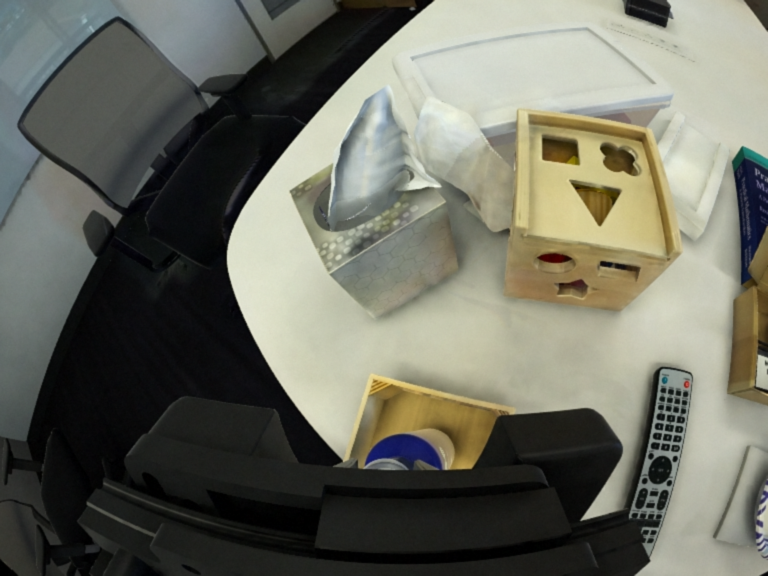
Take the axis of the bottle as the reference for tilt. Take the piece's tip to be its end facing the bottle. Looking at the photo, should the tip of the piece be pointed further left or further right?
It should be pointed further right.
